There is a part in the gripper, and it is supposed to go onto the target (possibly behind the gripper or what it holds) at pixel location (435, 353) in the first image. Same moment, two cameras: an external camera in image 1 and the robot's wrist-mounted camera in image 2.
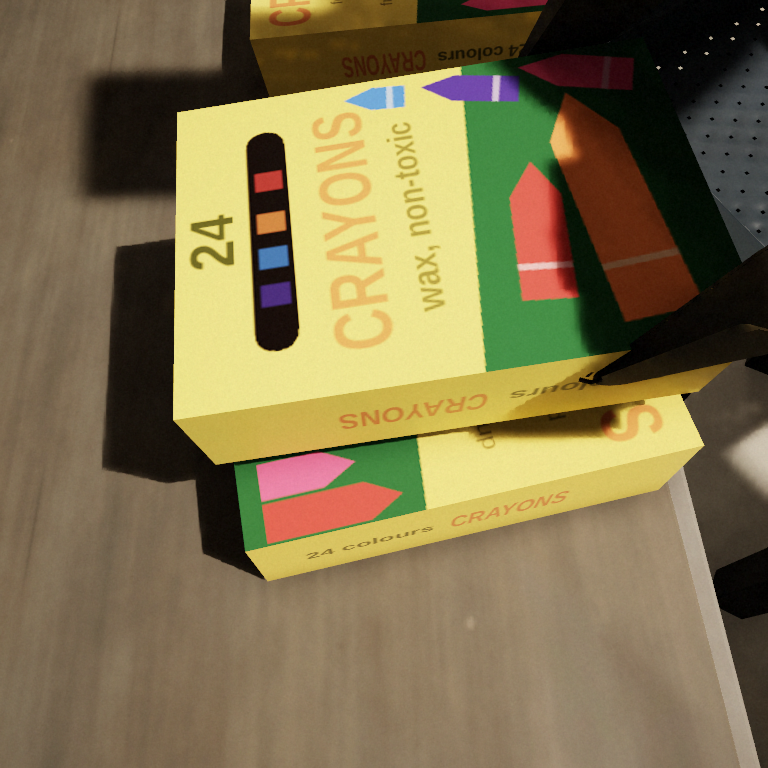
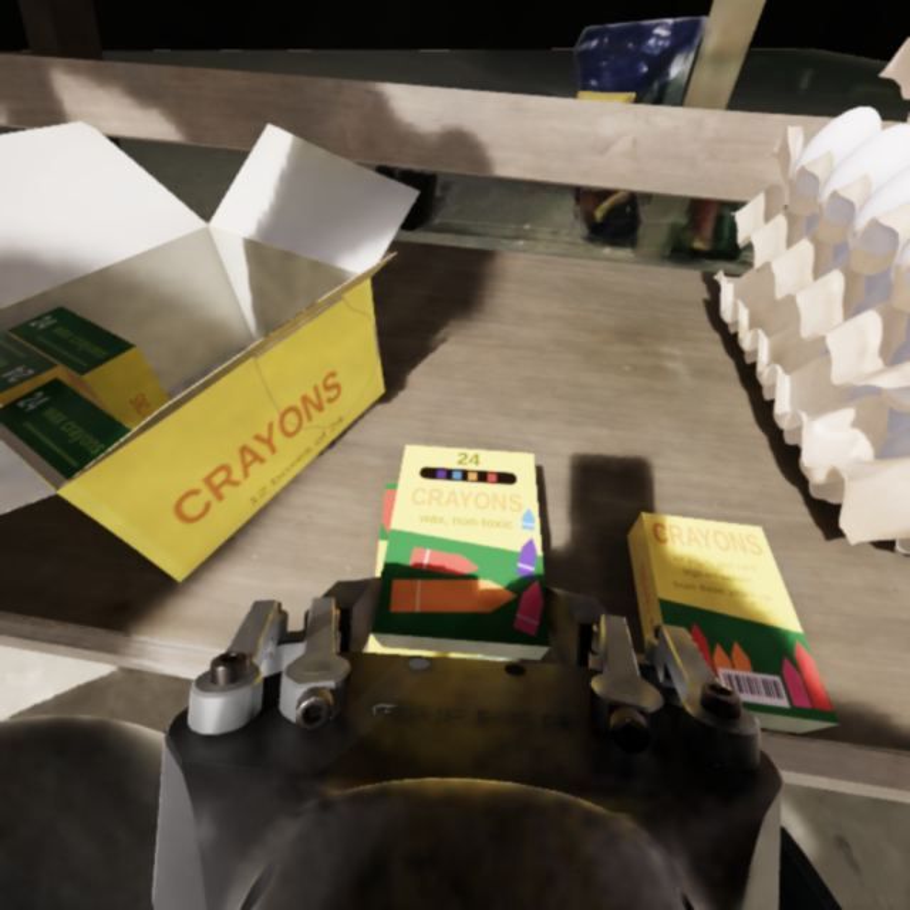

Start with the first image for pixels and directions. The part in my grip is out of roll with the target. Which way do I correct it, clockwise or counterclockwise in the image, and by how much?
Counterclockwise, by 5°.
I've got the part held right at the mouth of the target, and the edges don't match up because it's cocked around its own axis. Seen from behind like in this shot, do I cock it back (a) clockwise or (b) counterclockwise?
b
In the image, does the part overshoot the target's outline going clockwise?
Yes.
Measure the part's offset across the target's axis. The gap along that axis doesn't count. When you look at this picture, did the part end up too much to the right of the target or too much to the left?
left
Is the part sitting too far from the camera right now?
Yes
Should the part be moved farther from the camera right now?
No
